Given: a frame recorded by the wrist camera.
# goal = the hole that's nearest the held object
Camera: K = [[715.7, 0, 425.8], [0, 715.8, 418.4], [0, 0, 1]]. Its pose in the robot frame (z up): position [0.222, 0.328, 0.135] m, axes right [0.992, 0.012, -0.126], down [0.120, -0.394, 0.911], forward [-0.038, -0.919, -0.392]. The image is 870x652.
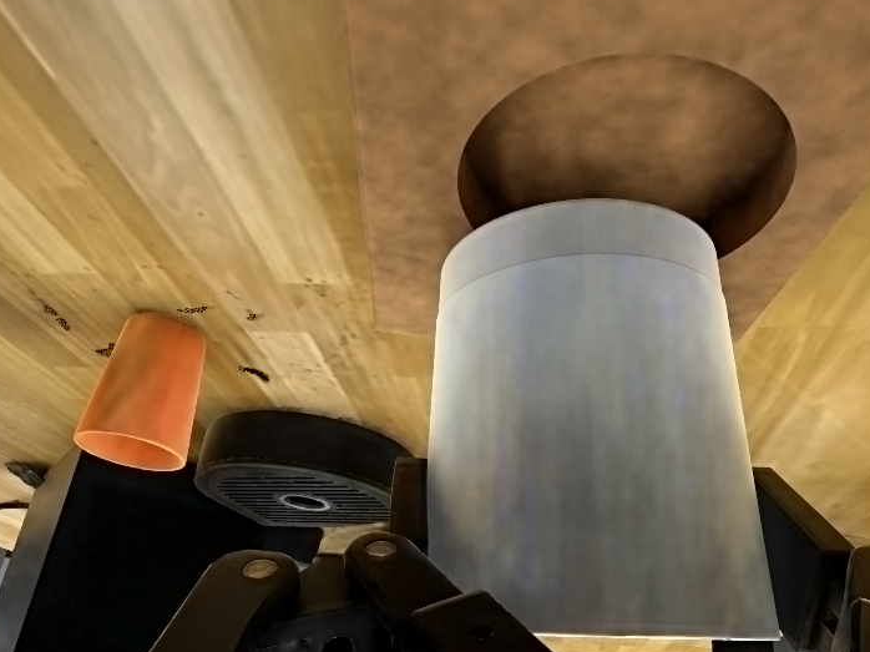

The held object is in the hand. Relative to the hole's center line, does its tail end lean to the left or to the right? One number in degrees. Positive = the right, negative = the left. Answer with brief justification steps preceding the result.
Leading end at x=573, y=272
50 mm back along its center line: x=581, y=476
If it were straight, that would be at x=562, y=467
The difference has a component of 18.8 px to the right
At about 4.71 px/mm, that's 18.8 / 4.71 = 4.0 mm
Its tail end leans asin(4.0 / 50) = 5° that way, so its leading end points to the left
=> 5
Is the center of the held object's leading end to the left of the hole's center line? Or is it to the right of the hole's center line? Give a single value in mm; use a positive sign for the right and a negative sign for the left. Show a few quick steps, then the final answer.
Leading end at x=573, y=272, hole at x=616, y=192
Gap along the axis ≈ 5.2 mm
Pushed straight in, it lands at x=574, y=255
Its miss has a component of 39.7 px to the left
Scale that way ≈ 4.49 px/mm
Offset = 39.7 / 4.49 = 8.8 mm
=> -8.8
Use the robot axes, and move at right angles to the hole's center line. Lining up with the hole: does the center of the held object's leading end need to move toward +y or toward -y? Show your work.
Move to the right ≈ 8.8 mm, along [0.98, 0.20, 0.00]
Move away from the viewer ≈ -21.8 mm, along [0.20, -0.98, 0.00]
y: 8.8 × 0.2 + -21.8 × -0.98 = 23.1 mm
=> +y
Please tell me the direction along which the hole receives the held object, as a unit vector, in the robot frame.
[0.00, 0.00, -1.00]
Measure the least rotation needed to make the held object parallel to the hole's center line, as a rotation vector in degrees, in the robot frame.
[-6, -6, 0]
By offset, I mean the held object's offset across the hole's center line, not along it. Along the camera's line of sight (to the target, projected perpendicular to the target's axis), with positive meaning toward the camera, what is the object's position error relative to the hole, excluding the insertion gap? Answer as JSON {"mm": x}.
{"mm": -21.8}
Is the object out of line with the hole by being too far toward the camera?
No
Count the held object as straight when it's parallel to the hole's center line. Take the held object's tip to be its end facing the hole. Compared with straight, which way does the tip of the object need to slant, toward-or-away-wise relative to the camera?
Away from the camera
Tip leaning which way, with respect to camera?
Toward the camera.
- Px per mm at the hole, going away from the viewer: 3.3
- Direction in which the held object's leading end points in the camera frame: [0.02, -0.96, 0.29]
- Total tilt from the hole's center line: 9°
